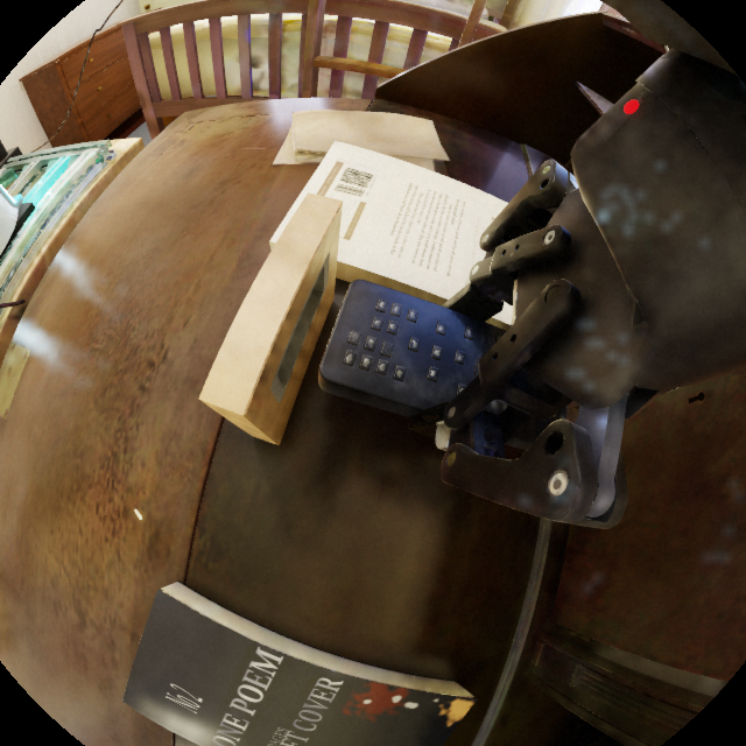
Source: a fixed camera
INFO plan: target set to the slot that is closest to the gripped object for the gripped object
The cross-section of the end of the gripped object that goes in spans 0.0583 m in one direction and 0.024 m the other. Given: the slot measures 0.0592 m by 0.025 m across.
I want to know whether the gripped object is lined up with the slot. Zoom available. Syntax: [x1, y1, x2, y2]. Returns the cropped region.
[140, 180, 470, 510]
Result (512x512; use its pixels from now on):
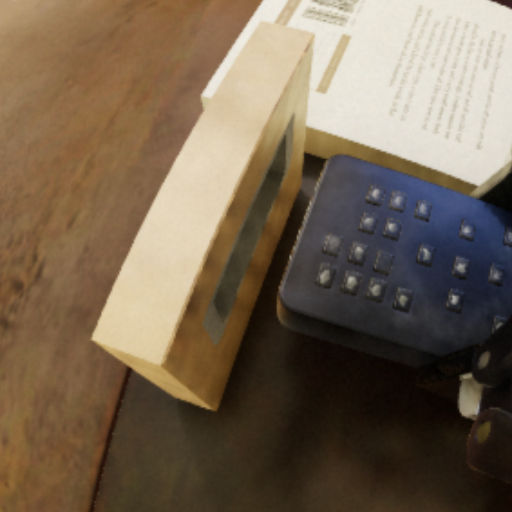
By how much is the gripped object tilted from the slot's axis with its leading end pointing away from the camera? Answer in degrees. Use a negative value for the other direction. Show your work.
If it were straight, the gripped object would be seen about 84° from end-on
It's seen about 85° from end-on
Its back end leans 85 - 84 = 1° away from the camera, so its leading end points toward the camera
Final answer: -1
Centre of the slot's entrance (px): (253, 227)
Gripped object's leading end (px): (301, 235)
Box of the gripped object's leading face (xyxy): [274, 152, 328, 321]
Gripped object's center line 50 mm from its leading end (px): (446, 281)
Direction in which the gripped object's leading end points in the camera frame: [-0.95, -0.30, -0.07]
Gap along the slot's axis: 13.6 mm
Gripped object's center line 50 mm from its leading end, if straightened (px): (446, 282)
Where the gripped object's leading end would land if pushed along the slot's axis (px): (261, 223)
